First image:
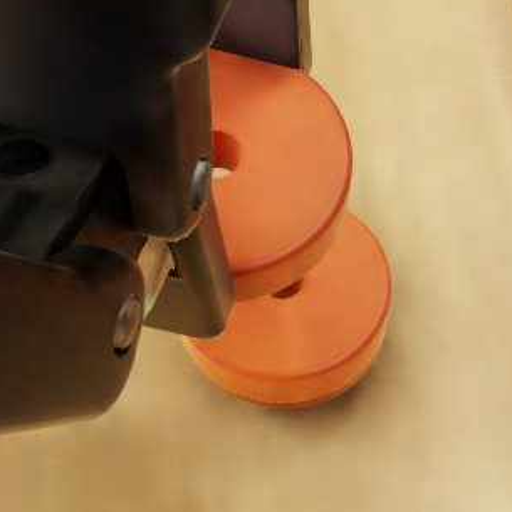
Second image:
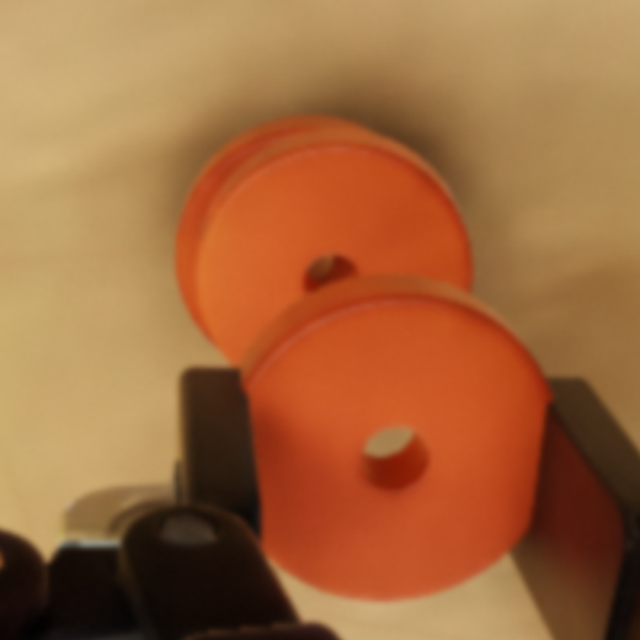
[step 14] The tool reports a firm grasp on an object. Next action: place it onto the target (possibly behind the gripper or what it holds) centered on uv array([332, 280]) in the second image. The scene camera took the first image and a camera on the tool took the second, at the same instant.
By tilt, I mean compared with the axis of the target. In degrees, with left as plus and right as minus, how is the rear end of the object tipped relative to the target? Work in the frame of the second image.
-5°
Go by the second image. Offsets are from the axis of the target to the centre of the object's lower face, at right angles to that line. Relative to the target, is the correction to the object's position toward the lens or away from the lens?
Toward the lens
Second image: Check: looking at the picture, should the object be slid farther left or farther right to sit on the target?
Farther left
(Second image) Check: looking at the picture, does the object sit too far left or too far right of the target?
Too far right
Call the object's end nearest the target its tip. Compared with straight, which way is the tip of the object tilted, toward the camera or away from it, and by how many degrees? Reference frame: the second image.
Away from the camera, 2°
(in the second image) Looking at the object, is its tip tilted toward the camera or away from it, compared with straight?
away
